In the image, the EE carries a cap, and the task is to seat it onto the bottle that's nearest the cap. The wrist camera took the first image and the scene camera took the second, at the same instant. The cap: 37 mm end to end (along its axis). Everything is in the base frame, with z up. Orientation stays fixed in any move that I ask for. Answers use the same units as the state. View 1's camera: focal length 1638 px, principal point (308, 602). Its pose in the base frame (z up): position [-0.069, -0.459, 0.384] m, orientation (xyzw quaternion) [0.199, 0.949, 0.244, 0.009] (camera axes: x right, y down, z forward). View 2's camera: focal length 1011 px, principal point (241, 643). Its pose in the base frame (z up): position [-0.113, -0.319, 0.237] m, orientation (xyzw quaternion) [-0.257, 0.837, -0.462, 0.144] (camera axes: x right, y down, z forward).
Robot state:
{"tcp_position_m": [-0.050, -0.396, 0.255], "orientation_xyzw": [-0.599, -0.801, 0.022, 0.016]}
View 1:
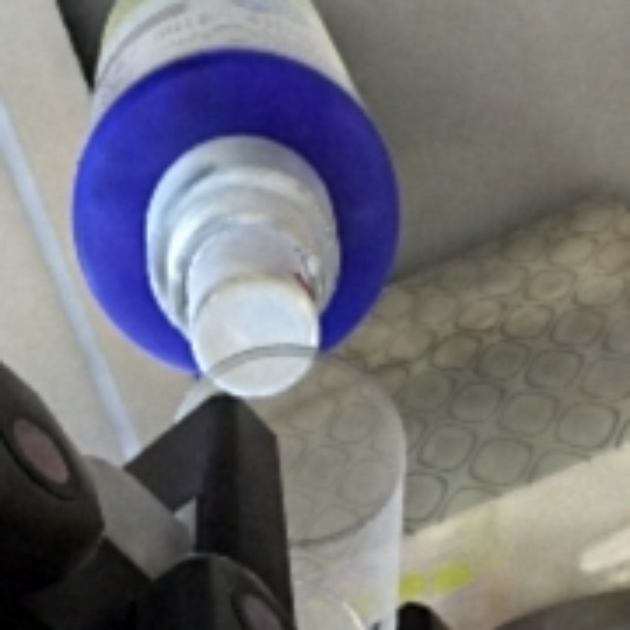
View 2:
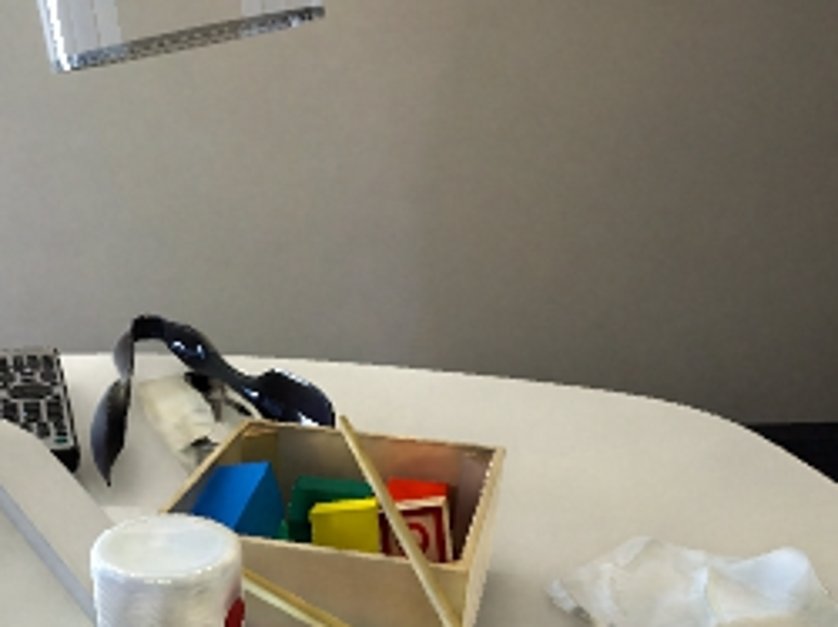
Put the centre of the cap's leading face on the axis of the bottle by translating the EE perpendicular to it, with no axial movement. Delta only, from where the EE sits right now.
[0.002, 0.003, 0.000]

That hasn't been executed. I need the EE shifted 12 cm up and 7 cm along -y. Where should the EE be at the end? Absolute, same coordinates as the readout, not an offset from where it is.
[-0.050, -0.466, 0.375]
